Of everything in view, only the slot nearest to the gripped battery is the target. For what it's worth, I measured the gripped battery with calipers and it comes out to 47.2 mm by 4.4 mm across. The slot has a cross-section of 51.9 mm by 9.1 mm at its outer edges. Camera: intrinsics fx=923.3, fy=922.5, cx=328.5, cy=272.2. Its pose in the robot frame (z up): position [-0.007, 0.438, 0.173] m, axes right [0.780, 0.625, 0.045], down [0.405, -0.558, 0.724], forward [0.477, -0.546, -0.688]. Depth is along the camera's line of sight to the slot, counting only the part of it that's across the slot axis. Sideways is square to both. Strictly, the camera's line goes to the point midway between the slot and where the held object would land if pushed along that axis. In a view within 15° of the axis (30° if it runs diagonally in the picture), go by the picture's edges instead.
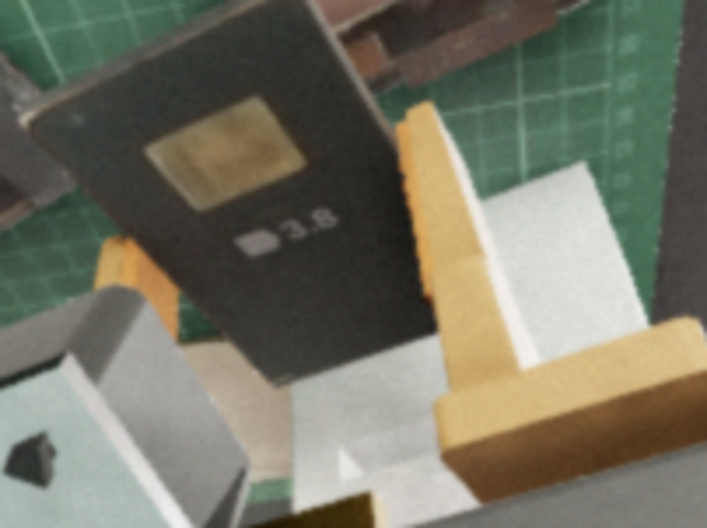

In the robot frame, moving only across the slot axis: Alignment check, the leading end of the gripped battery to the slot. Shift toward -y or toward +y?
+y

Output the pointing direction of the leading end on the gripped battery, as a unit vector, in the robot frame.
[0.91, -0.40, 0.00]

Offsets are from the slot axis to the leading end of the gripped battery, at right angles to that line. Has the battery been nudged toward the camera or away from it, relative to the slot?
Away from it

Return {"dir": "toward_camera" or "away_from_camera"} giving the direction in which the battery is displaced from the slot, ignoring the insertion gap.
{"dir": "away_from_camera"}

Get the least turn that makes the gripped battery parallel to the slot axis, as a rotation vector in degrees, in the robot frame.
[0, 0, -1]

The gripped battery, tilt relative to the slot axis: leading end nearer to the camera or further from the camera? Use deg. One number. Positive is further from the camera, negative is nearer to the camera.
0

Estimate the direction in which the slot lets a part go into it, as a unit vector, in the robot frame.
[0.91, -0.41, 0.00]

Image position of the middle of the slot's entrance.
(448,429)

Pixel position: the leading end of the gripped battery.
(380,346)

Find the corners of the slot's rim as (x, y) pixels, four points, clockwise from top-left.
(338,446), (561,375), (571,411), (340,481)

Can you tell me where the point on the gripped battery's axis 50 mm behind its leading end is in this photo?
(245,173)

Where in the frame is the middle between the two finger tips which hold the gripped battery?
(277,204)

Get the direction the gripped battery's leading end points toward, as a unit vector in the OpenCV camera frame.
[0.46, 0.60, 0.66]

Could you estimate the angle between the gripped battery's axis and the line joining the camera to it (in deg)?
43°

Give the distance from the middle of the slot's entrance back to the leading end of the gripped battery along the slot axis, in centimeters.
3.08 cm

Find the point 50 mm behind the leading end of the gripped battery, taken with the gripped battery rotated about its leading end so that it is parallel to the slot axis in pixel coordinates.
(247,173)

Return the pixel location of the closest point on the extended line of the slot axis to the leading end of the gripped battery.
(389,351)

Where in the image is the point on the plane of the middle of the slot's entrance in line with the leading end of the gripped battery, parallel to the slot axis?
(439,424)

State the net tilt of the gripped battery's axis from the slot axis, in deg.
1°
